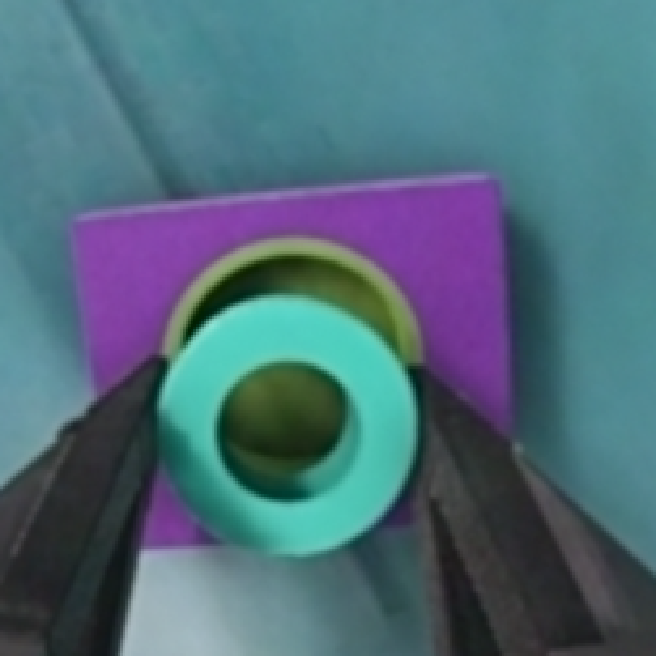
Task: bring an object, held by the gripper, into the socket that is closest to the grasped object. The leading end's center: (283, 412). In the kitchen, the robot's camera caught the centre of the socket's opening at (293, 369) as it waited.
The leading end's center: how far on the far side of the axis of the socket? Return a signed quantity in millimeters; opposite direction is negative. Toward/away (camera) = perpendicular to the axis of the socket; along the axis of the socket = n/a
6.3

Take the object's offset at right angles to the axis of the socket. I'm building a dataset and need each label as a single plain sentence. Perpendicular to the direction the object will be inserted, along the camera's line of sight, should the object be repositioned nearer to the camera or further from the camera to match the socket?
It should be repositioned nearer to the camera.

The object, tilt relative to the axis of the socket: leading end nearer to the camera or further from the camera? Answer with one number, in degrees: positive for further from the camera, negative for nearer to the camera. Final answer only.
7

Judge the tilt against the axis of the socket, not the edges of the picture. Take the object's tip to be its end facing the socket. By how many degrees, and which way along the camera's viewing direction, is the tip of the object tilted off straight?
7° away from the camera

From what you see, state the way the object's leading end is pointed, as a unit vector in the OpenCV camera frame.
[0.04, -0.06, 1.00]

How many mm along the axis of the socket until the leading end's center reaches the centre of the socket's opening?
Can't tell exactly from nearly end-on: roughly 2 to 19 mm. A side view would help.

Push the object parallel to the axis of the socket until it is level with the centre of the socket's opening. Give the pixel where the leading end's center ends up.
(282, 403)

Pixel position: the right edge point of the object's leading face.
(398, 396)

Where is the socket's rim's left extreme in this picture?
(177, 385)

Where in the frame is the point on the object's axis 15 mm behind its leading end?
(287, 427)

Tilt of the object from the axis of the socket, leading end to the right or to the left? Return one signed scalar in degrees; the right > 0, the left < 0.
-1

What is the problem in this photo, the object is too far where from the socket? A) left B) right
A

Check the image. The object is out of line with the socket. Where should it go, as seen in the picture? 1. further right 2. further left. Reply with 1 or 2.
1

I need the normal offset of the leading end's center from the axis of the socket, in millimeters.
6.9 mm
